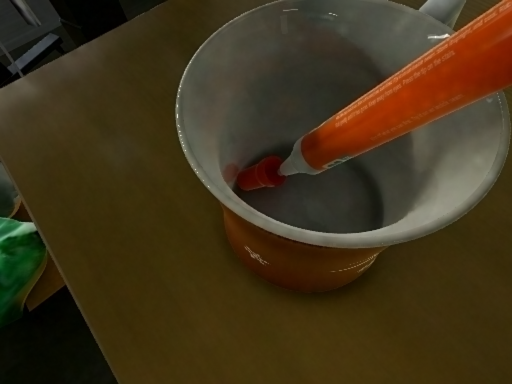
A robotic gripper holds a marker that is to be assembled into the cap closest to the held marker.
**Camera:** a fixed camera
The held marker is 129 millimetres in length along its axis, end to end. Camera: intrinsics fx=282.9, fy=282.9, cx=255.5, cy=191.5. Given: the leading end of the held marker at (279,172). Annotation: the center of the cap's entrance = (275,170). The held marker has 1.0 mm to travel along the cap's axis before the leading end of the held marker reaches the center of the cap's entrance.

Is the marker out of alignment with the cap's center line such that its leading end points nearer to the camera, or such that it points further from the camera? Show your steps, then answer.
If it were straight, the marker would be seen about 41° from end-on
It's seen about 35° from end-on
Its rear end leans 41 - 35 = 6° nearer to the camera, so its leading end points further from the camera
Answer: further

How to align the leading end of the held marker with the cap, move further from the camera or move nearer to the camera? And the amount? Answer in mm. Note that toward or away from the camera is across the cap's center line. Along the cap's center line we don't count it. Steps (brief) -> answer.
Leading end at (279,172), cap at (275,170)
Gap along the axis ≈ 1.0 mm
Pushed straight in, it lands at (278,172)
Its miss has a component of 2.6 px further from the camera
Scale that way ≈ 1.52 px/mm
Offset = 2.6 / 1.52 = 1.7 mm
Answer: nearer, 1.7 mm

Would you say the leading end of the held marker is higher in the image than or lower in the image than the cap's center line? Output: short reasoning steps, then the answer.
Leading end at (279,172), cap at (275,170)
Gap along the axis ≈ 1.0 mm
Pushed straight in, it lands at (278,172)
Its miss has a component of 3.2 px toward the bottom of the picture
Scale that way ≈ 2.01 px/mm
Offset = 3.2 / 2.01 = 1.6 mm
Answer: lower

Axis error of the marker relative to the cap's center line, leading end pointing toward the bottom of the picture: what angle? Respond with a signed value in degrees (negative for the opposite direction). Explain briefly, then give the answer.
Leading end at (279,172)
50 mm back along its center line: (353,131)
If it were straight, that would be at (369,146)
The difference has a component of 18.7 px toward the top of the picture
At about 2.87 px/mm, that's 18.7 / 2.87 = 6.5 mm
Its rear end leans asin(6.5 / 50) = 7° that way, so its leading end points toward the bottom of the picture
Answer: 7
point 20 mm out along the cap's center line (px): (303,161)
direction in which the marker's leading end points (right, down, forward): [-0.43, 0.23, 0.87]
